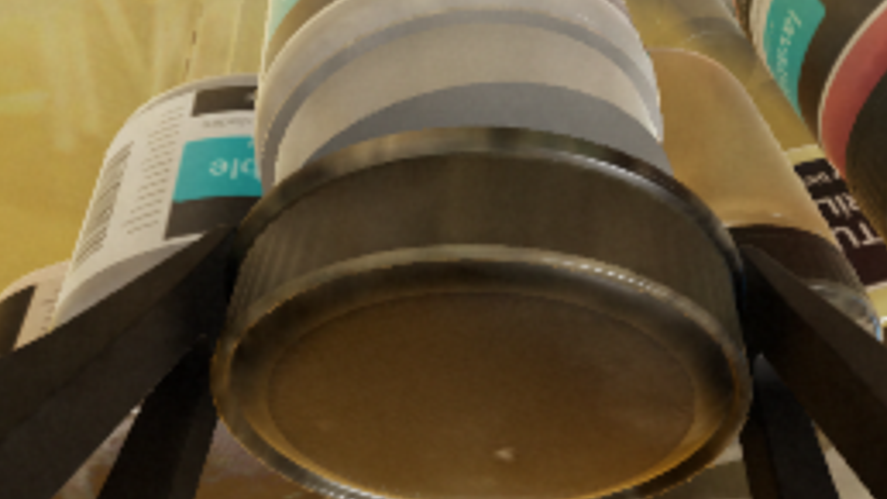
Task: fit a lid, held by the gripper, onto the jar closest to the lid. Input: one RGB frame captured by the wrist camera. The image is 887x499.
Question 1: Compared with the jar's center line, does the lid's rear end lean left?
Yes
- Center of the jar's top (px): [480, 235]
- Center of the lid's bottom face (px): [486, 307]
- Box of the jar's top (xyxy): [269, 81, 674, 350]
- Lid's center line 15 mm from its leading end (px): [481, 413]
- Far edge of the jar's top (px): [498, 346]
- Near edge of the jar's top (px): [455, 84]
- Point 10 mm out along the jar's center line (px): [490, 292]
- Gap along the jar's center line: 11.7 mm
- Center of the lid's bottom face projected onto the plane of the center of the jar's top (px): [475, 240]
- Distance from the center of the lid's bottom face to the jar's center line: 1.2 mm
